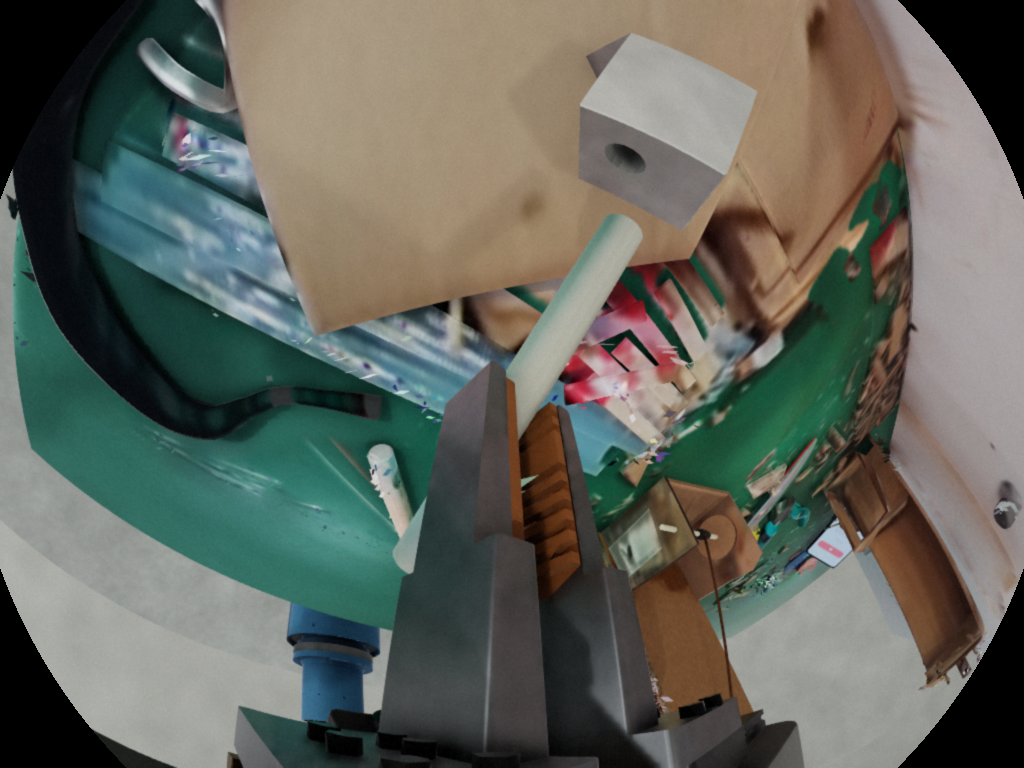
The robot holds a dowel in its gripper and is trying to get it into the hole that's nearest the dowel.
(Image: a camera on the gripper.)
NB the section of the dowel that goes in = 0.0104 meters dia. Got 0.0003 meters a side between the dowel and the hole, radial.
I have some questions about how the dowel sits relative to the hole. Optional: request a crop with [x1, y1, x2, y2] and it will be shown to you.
[520, 130, 800, 410]
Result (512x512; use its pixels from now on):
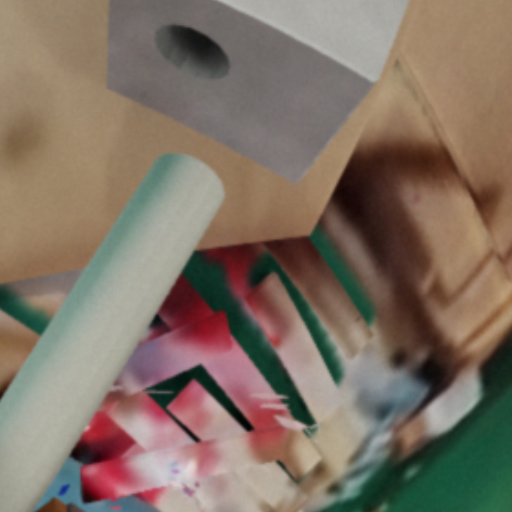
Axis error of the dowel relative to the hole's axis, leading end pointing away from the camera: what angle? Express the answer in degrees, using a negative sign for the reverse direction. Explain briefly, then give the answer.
If it were straight, the dowel would be seen about 66° from end-on
It's seen about 59° from end-on
Its tail end leans 66 - 59 = 7° closer to the camera, so its leading end points farther from the camera
Final answer: 7
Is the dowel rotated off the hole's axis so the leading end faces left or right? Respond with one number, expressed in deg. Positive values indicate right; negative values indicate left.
4
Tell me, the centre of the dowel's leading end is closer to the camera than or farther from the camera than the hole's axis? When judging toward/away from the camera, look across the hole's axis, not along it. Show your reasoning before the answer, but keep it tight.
Leading end at (193, 175), hole at (191, 52)
Gap along the axis ≈ 15.0 mm
Pushed straight in, it lands at (235, 94)
Its miss has a component of 16.0 px farther from the camera
Scale that way ≈ 3.63 px/mm
Offset = 16.0 / 3.63 = 4.4 mm
Final answer: farther
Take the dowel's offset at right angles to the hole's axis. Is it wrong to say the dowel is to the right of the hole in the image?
No
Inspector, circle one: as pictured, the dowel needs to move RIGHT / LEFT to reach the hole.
Left
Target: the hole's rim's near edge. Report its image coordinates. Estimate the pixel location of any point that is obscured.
(200, 32)
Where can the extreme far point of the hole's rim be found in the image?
(183, 71)
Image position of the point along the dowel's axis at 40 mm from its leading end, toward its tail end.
(38, 422)
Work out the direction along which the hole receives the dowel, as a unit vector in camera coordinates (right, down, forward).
[0.48, -0.87, -0.09]
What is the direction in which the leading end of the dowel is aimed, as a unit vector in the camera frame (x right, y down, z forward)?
[0.54, -0.84, 0.03]
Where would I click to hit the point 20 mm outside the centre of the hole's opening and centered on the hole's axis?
(128, 164)
